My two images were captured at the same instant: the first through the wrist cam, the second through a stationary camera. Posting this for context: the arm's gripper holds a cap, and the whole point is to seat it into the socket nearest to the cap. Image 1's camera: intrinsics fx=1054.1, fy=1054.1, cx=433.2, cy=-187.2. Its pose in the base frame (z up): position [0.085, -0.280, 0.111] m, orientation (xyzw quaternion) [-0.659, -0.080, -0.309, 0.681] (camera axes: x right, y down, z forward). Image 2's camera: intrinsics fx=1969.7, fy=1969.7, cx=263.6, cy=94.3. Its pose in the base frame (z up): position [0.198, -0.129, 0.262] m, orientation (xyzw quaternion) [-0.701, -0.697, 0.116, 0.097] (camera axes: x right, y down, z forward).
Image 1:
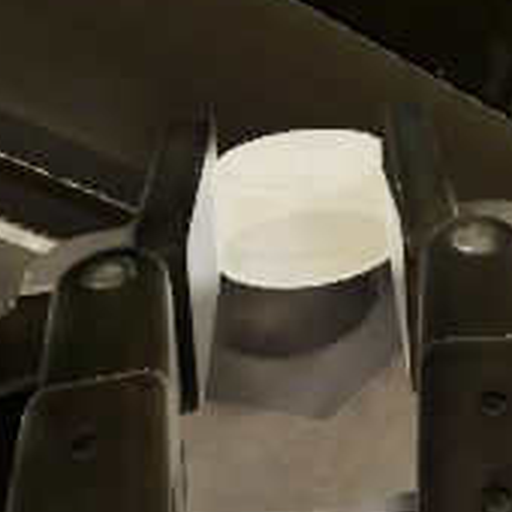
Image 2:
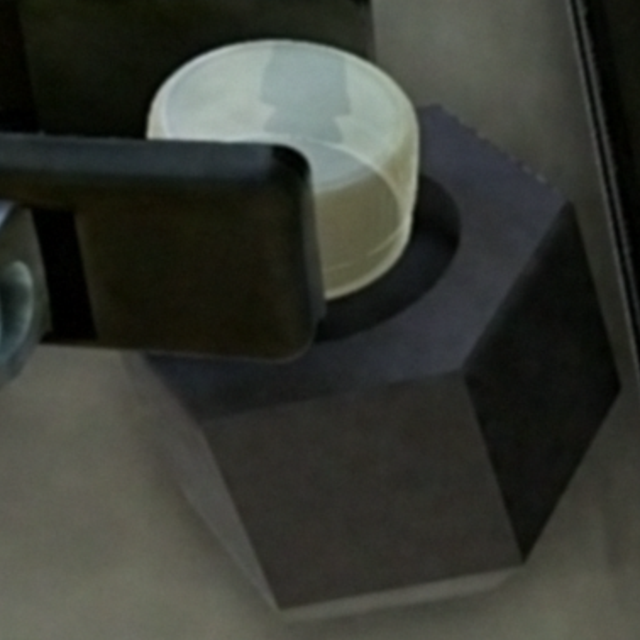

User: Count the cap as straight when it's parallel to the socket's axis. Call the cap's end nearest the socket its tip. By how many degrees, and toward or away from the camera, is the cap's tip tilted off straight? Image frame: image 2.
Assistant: 7 degrees, away from the camera.

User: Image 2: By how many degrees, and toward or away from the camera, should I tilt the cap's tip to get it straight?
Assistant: 7 degrees, toward the camera.

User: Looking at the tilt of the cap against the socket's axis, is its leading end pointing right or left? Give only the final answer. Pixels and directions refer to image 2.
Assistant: Left

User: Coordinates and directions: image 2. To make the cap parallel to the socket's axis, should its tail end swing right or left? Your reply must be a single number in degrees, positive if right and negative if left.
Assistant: -18

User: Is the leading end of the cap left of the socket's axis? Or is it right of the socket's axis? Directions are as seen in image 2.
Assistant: Left

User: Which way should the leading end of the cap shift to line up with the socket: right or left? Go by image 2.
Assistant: Right

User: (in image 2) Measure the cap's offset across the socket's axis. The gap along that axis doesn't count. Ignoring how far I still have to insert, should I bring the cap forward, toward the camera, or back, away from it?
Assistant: I should bring it back.
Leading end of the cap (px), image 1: [307, 244]
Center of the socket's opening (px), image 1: [287, 279]
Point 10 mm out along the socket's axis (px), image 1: [283, 225]
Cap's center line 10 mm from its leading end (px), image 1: [303, 176]
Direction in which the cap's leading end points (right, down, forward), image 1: [0.06, 1.00, 0.02]
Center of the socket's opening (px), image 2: [328, 250]
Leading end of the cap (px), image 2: [278, 214]
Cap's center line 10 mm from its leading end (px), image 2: [283, 137]
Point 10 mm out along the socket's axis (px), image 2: [302, 176]
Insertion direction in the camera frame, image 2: [0.28, 0.79, 0.54]
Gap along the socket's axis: 8.1 mm
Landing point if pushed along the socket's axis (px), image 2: [300, 273]
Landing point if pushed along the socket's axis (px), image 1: [310, 288]

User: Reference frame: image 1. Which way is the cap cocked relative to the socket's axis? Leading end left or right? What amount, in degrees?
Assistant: 0°
